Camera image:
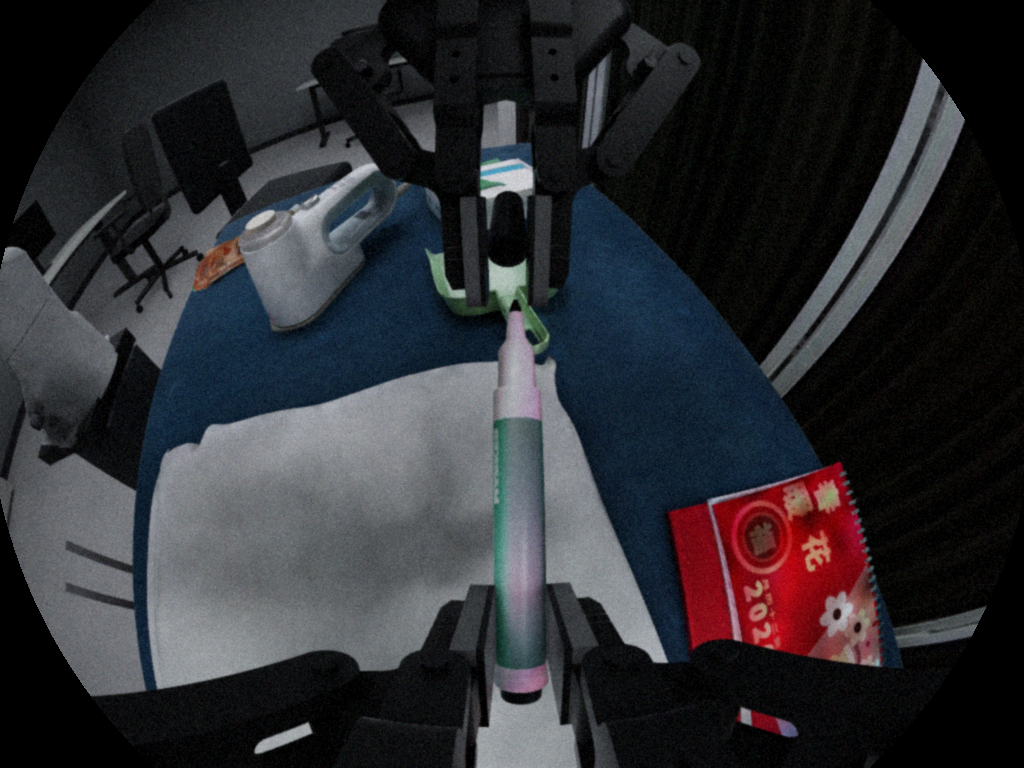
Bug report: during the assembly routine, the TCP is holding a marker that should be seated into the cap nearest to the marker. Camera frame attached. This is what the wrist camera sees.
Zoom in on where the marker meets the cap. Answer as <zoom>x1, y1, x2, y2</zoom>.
<zoom>430, 210, 600, 380</zoom>
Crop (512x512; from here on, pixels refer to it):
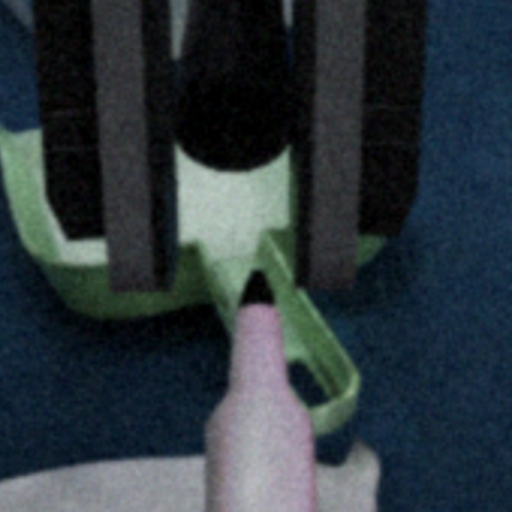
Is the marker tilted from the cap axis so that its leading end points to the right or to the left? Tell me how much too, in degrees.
1° left
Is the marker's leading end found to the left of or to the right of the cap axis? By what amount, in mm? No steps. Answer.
2.9 mm right
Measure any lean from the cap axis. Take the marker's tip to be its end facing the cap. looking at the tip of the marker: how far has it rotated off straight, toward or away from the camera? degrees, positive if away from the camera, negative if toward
-14°
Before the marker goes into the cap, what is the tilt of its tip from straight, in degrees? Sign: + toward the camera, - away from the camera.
+14°
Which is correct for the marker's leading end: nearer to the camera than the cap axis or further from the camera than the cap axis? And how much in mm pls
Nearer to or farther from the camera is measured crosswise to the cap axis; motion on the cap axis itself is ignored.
5.7 mm further
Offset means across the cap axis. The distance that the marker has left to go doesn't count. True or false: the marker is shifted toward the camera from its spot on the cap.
False
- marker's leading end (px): (256, 272)
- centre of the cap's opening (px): (233, 124)
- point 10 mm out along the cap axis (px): (232, 170)
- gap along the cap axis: 22.4 mm
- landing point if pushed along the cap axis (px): (255, 160)
